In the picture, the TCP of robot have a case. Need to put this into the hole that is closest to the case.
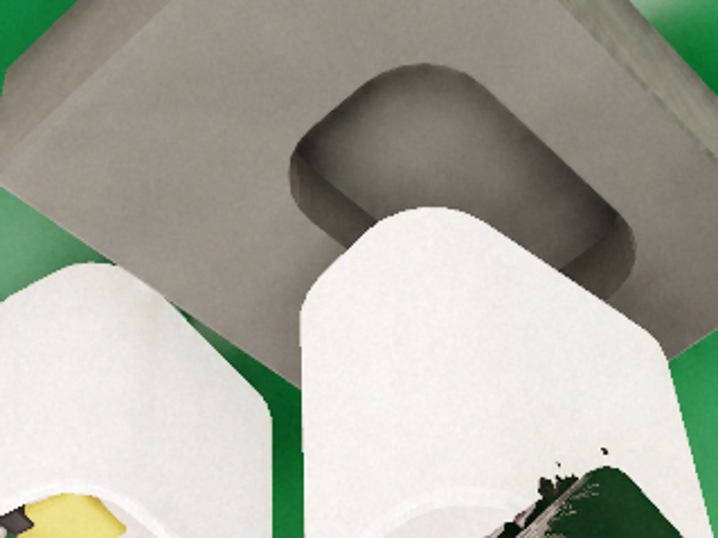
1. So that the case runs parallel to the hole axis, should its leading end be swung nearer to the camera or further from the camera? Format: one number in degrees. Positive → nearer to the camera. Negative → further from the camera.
0

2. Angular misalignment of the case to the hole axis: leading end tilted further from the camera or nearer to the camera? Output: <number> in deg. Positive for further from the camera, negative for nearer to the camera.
0

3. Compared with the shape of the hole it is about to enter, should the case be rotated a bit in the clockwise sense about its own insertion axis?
Yes

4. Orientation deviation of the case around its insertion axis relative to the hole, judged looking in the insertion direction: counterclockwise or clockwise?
counterclockwise

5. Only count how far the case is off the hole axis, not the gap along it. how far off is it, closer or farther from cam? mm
farther, 6.2 mm

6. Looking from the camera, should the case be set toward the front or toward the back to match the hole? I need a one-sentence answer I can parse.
It should be set toward the front.
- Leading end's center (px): (489, 342)
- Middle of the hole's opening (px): (468, 218)
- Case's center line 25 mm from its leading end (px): (512, 501)
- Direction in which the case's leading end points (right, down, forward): [-0.11, -0.72, 0.69]
